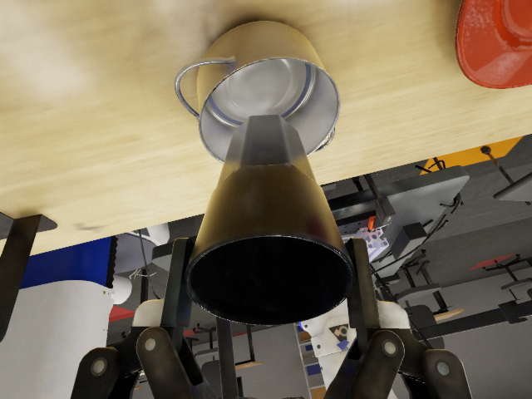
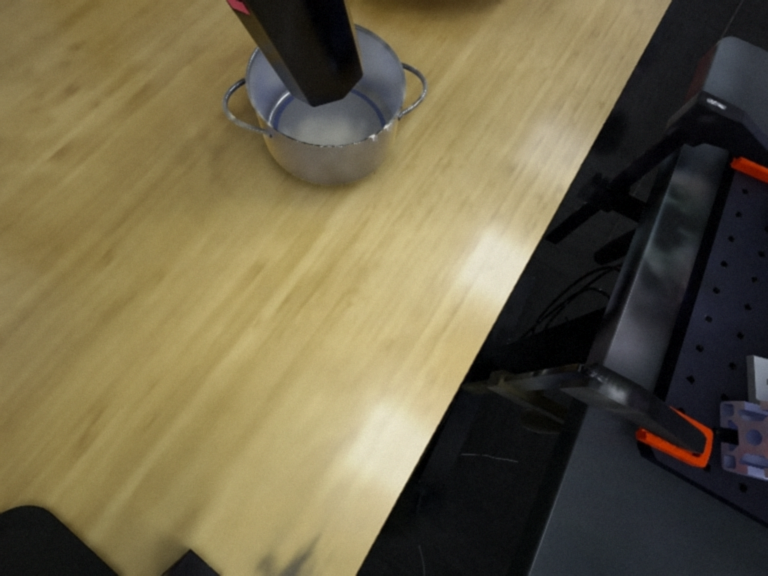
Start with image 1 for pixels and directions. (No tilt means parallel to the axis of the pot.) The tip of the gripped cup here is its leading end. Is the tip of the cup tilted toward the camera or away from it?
away
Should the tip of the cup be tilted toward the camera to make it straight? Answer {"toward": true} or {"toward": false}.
{"toward": true}
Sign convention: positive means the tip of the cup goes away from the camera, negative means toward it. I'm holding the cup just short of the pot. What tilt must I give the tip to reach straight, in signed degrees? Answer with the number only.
-18
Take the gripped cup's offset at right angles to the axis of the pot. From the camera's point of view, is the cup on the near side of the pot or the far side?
The far side.
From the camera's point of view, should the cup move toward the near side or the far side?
Toward the near side.
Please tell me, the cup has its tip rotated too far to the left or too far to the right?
Too far to the right.
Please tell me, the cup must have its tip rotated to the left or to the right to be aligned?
To the left.
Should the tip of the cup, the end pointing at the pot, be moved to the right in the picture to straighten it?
No
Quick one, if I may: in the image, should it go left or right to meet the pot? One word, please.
right
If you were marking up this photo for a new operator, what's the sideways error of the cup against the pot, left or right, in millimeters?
Left, 8 mm
